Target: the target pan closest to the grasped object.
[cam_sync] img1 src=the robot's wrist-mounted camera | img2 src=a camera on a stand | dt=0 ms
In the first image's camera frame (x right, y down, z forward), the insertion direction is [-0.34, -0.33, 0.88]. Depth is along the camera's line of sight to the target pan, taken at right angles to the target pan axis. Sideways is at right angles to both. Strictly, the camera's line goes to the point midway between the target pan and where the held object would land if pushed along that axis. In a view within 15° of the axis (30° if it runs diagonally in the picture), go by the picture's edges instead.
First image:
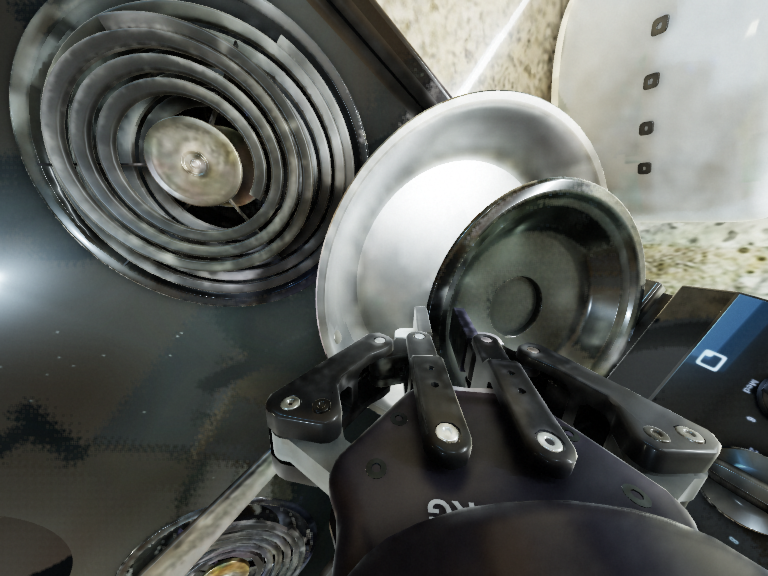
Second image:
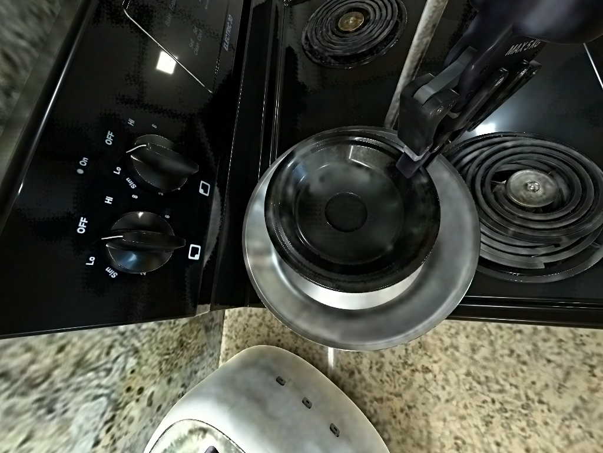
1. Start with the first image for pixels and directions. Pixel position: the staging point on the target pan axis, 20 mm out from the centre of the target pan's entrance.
[499, 296]
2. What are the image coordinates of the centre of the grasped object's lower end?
[512, 305]
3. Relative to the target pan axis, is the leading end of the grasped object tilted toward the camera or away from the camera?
Away
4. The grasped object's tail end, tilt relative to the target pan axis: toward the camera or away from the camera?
Toward
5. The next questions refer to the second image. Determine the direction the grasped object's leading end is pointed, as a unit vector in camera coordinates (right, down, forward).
[0.14, 0.25, 0.96]
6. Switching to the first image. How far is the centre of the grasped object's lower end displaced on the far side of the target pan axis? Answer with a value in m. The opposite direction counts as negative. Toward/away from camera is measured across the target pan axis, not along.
-0.002
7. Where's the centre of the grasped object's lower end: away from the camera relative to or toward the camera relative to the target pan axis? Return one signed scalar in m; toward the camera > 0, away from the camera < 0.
0.002
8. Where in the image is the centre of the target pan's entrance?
[484, 288]
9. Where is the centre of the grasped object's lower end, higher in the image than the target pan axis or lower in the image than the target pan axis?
Lower
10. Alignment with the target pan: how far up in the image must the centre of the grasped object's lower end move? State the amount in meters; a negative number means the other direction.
0.002
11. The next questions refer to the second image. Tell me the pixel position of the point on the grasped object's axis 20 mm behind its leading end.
[346, 207]
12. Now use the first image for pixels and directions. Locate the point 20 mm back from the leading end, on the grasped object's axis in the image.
[530, 313]
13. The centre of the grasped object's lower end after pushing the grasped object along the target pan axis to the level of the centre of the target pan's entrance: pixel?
[482, 290]
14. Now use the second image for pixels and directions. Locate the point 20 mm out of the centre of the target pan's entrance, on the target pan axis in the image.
[345, 219]
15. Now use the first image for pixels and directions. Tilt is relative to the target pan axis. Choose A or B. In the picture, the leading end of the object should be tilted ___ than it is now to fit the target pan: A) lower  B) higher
B
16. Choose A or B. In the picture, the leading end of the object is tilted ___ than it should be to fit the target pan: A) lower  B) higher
A
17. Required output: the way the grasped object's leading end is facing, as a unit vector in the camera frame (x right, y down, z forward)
[-0.25, -0.25, 0.93]
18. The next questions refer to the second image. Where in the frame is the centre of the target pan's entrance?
[346, 223]
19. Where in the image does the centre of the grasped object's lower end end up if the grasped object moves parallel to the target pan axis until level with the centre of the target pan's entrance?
[347, 221]
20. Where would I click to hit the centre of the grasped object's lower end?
[345, 213]
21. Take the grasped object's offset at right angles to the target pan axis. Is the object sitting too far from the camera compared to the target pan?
Yes
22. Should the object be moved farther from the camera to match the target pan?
No
